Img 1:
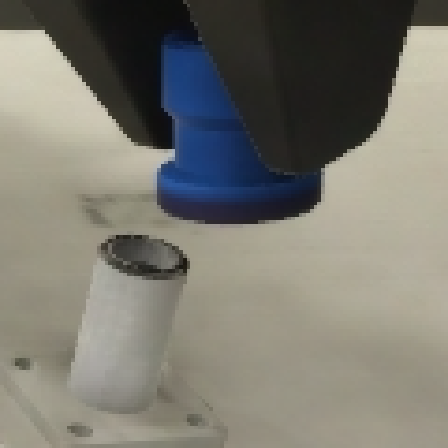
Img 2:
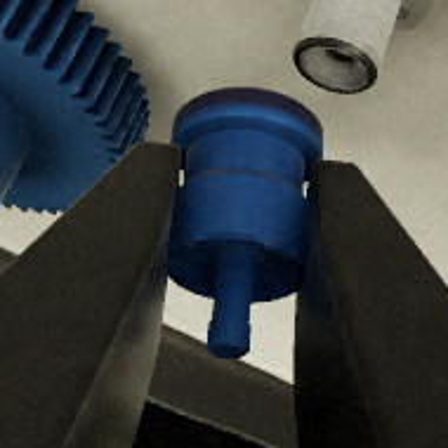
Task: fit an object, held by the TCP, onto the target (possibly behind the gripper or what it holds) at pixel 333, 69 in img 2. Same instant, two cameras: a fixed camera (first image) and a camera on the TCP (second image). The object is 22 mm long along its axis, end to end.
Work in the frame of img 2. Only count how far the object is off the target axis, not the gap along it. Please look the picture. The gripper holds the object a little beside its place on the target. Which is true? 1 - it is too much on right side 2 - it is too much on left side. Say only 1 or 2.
2
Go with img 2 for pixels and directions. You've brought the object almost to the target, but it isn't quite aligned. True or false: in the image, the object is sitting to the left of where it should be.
True
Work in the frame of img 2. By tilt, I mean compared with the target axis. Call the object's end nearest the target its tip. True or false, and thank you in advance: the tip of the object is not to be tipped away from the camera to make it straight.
True
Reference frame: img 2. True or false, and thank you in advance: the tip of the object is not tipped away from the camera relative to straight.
False
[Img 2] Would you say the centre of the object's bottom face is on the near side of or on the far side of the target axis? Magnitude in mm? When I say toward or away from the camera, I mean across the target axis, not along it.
far side, 4 mm
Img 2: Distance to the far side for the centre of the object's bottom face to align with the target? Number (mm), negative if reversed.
-4
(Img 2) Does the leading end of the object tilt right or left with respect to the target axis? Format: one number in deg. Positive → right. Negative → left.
-14
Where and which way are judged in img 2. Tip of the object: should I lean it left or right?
Right.
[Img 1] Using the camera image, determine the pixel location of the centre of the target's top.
(145, 253)
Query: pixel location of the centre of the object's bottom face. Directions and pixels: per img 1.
(237, 203)
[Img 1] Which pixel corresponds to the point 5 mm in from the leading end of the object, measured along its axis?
(239, 147)
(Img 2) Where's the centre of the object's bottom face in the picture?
(248, 128)
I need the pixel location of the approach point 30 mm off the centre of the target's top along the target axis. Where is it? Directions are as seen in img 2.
(227, 363)
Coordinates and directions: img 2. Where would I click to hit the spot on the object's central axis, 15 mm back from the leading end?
(235, 272)
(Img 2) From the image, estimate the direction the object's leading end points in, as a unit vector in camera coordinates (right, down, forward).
[0.08, -0.78, 0.62]
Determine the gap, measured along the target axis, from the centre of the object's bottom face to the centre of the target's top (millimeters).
7 mm
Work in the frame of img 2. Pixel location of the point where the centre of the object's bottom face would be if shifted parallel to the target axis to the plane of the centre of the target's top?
(271, 70)
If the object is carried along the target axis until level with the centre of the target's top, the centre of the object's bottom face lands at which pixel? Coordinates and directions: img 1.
(218, 274)
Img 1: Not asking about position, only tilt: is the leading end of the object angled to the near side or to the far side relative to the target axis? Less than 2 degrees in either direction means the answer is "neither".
near side
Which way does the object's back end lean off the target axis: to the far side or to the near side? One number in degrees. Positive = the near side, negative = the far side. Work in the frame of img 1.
-6
